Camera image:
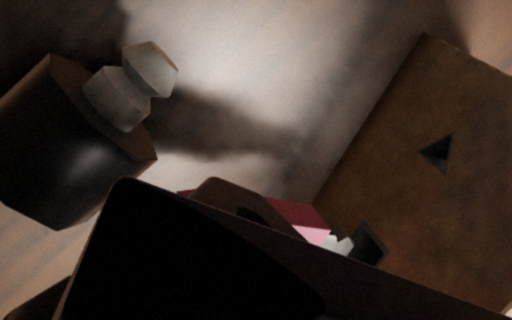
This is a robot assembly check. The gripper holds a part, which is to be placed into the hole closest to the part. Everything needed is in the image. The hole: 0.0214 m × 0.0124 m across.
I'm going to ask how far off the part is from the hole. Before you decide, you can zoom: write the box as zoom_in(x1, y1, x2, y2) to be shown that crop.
zoom_in(300, 140, 470, 310)
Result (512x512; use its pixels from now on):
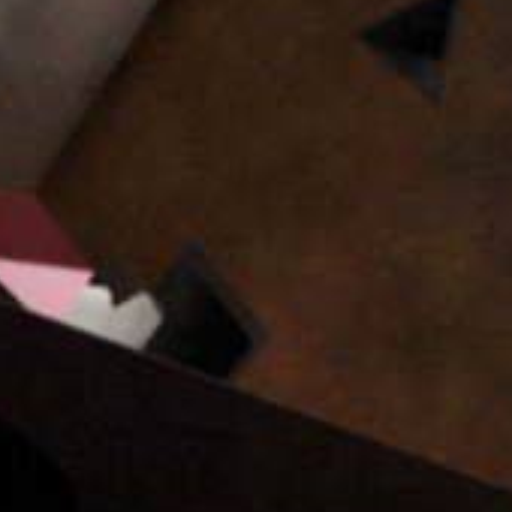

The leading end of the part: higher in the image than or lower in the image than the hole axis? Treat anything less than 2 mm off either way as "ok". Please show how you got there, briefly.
Leading end at (132, 328), hole at (164, 373)
Gap along the axis ≈ 12.6 mm
Pushed straight in, it lands at (217, 339)
Its miss has a component of 39.4 px up in the image
Scale that way ≈ 9.63 px/mm
Offset = 39.4 / 9.63 = 4.1 mm
Answer: Higher

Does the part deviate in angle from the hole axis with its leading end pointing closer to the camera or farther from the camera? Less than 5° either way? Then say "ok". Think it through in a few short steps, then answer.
If it were straight, the part would be seen about 44° from end-on
It's seen about 43° from end-on
Its back end leans 44 - 43 = 1° closer to the camera, so its leading end points farther from the camera
Answer: ok

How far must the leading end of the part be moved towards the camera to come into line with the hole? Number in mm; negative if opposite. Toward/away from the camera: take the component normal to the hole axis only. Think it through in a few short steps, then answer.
Leading end at (132, 328), hole at (164, 373)
Gap along the axis ≈ 12.6 mm
Pushed straight in, it lands at (217, 339)
Its miss has a component of 51.5 px closer to the camera
Scale that way ≈ 7.3 px/mm
Offset = 51.5 / 7.3 = 7.1 mm
Answer: -7.1
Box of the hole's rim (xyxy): [85, 260, 253, 486]
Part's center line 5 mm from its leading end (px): (96, 325)
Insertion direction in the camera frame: [0.81, 0.20, 0.55]
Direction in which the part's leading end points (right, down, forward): [0.81, 0.19, 0.56]
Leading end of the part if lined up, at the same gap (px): (79, 364)
